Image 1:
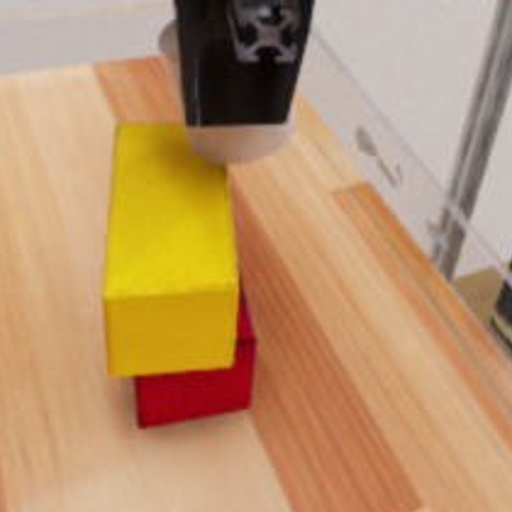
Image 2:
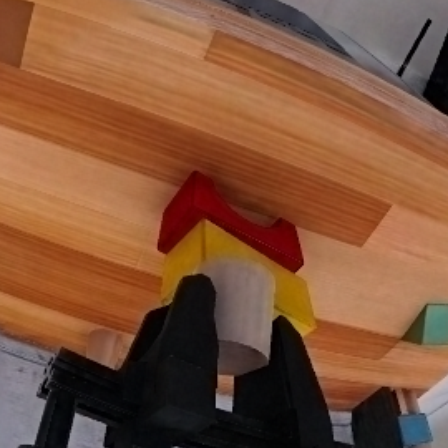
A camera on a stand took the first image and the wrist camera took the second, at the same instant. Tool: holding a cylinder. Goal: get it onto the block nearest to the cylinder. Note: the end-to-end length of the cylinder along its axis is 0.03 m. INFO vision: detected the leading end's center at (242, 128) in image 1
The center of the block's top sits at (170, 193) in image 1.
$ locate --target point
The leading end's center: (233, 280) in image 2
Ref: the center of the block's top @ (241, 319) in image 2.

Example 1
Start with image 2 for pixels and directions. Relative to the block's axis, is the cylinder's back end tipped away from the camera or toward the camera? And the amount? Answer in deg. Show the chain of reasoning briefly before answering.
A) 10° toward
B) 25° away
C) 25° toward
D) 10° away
Leading end at (233, 280)
20 mm back along its center line: (226, 331)
If it were straight, that would be at (235, 325)
The difference has a component of 6.8 px away from the camera
At about 1.91 px/mm, that's 6.8 / 1.91 = 3.6 mm
Its back end leans asin(3.6 / 20) = 10° that way, so its leading end points toward the camera
Answer: D

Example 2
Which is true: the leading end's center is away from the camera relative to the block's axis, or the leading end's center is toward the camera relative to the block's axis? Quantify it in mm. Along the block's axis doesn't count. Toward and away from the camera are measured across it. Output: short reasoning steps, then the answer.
Image 2: leading end at (233, 280), block at (241, 319)
Image 1: leading end at (242, 128), block at (170, 193)
Let g be the gap along the axis, d the offset away from image 2's camera, and s the offset to the right in image 2
s ≈ -2.2 mm
In image 2 it looks -13.8 mm out along the axis: 0.78 g + 0.63 d + 0.01 s = -13.8
In image 1 it looks 16.6 mm out along the axis: 0.75 g - 0.45 d - 0.48 s = 16.6
Solving: g = 4.4 mm, d = -27.3 mm
Answer: Toward, 27.3 mm

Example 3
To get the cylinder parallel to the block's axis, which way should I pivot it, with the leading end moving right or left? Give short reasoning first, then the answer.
Leading end at (233, 280)
20 mm back along its center line: (226, 331)
If it were straight, that would be at (235, 325)
The difference has a component of 9.7 px left
At about 3.18 px/mm, that's 9.7 / 3.18 = 3.1 mm
Its back end leans asin(3.1 / 20) = 9° that way, so its leading end points right
Answer: Left
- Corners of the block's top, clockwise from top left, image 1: (114, 119), (222, 119), (240, 285), (100, 293)
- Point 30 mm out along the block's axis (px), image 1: (169, 89)
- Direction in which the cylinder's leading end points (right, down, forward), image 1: [0.07, 0.77, 0.64]
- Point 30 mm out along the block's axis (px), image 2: (244, 384)
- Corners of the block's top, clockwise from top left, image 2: (158, 306), (203, 265), (318, 329), (271, 360)
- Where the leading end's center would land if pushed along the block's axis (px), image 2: (233, 271)
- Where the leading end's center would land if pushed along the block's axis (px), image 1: (241, 141)

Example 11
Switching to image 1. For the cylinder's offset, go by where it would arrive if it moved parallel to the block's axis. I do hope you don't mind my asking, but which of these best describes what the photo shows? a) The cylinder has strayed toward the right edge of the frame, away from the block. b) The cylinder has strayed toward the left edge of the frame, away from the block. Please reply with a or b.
a

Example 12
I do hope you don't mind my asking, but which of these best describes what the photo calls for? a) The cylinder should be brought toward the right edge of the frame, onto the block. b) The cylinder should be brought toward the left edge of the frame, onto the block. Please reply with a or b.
b
